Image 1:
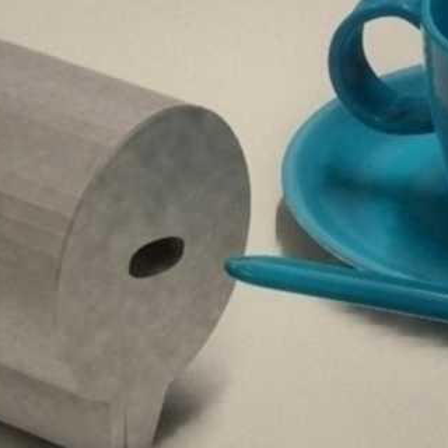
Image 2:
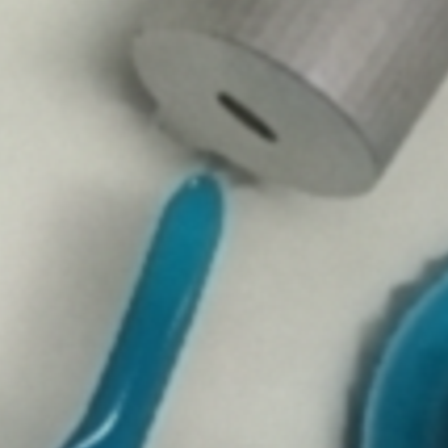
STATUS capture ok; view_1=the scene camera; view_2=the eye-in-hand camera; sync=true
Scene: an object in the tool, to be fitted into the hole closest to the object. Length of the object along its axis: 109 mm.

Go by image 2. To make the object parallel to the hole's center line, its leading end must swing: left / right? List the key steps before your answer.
Leading end at (208, 177)
30 mm back along its center line: (151, 330)
If it were straight, that would be at (117, 312)
The difference has a component of 39.0 px right
At about 5.73 px/mm, that's 39.0 / 5.73 = 6.8 mm
Its rear end leans asin(6.8 / 30) = 13° that way, so its leading end points left
Answer: Right

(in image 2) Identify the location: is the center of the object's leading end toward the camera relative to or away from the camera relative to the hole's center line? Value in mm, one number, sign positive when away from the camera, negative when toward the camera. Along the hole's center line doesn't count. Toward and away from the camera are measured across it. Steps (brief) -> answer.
Image 2: leading end at (208, 177), hole at (247, 117)
Image 1: leading end at (228, 264), hole at (156, 257)
Let g be the gap along the axis, d the offset away from image 2's camera, and s the offset to the right in image 2
s ≈ 0.4 mm
In image 2 it looks 12.7 mm out along the axis: 0.93 g + 0.37 d = 12.7
In image 1 it looks -3.0 mm across the axis (down is positive): 0.71 d - 0.7 s = -3.0
Solving: g = 15.2 mm, d = -3.8 mm
Answer: -3.8
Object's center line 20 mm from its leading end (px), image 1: (340, 284)
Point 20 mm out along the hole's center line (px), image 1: (252, 292)
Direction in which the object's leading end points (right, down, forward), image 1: [-0.90, -0.16, 0.39]
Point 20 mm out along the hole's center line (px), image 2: (189, 202)
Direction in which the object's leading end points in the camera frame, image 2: [0.38, -0.91, 0.18]
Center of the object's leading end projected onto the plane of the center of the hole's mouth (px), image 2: (253, 112)
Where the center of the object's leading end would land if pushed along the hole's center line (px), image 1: (155, 237)
